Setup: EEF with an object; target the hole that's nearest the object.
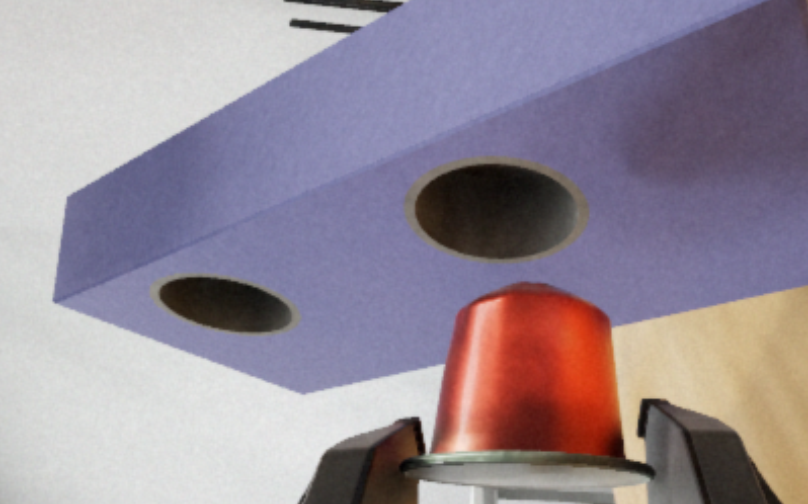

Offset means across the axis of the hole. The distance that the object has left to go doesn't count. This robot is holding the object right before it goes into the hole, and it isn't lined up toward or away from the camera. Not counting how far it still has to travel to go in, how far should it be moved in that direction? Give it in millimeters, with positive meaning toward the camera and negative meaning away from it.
-11 mm
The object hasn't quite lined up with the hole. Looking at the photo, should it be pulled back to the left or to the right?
It should be pulled back to the left.
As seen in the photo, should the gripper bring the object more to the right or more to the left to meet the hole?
It should bring it more to the left.
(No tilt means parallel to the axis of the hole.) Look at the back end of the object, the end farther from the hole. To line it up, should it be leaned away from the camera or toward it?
Toward it
